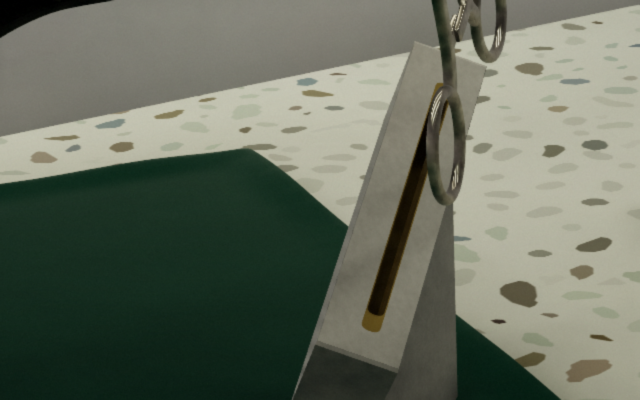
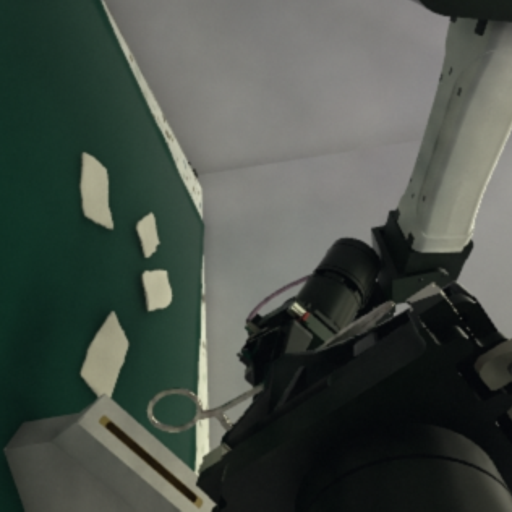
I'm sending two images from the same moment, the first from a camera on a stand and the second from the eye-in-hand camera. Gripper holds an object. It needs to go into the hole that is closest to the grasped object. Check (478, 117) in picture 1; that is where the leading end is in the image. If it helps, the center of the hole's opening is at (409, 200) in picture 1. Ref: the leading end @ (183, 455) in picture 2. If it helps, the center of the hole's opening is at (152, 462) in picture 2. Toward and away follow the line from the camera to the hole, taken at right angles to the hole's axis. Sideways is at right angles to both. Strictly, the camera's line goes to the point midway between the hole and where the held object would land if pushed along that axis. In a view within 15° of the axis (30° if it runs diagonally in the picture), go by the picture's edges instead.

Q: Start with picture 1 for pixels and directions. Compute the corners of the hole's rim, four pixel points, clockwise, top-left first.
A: (433, 94), (448, 99), (382, 317), (366, 311)
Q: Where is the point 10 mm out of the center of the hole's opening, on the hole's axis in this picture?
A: (418, 181)
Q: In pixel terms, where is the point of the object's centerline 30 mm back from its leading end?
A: (456, 26)
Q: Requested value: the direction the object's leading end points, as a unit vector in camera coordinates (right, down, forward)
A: [0.23, 0.69, 0.69]
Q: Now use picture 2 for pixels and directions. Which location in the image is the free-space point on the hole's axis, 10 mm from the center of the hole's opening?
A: (161, 458)
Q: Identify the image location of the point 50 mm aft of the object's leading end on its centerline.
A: (256, 402)
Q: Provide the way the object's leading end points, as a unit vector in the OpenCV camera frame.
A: [-0.80, 0.60, 0.04]
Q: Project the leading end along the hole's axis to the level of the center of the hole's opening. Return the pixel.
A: (145, 474)
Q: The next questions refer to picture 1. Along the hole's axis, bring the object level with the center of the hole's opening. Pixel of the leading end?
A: (434, 209)
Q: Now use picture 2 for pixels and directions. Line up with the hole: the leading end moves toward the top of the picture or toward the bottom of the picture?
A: up
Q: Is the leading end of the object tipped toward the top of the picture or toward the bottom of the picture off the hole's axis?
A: down
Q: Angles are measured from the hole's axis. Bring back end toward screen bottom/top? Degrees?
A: Toward screen bottom, 9.5°
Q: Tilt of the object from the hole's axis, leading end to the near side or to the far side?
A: near side
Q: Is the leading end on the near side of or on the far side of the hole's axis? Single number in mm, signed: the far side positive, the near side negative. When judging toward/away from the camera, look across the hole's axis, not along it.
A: -6.1
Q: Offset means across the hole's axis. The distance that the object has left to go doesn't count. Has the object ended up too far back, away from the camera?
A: No
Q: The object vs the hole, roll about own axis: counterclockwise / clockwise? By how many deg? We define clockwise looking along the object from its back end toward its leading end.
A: counterclockwise, 0.1°
